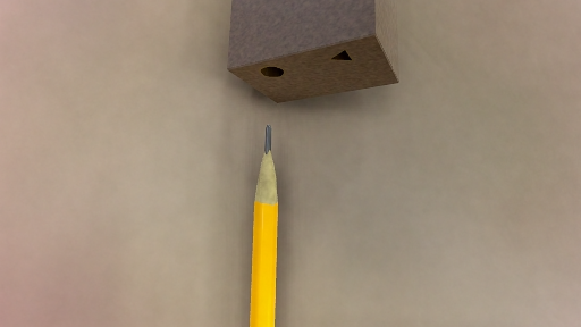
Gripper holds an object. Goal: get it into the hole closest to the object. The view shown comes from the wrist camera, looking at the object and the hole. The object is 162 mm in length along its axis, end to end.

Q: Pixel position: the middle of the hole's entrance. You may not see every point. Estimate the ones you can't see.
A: [272, 72]
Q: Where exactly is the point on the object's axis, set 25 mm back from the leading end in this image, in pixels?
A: [266, 200]
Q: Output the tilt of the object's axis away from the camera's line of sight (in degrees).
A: 73.0
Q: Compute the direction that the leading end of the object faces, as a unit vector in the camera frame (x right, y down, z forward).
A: [0.02, -0.98, 0.18]
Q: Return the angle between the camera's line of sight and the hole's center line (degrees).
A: 64.2
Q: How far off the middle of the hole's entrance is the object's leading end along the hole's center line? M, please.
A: 0.015 m
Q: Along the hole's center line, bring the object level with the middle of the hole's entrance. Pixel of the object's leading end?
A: [270, 82]
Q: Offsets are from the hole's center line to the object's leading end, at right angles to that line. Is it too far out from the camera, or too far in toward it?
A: Too far out from the camera, 8 mm.
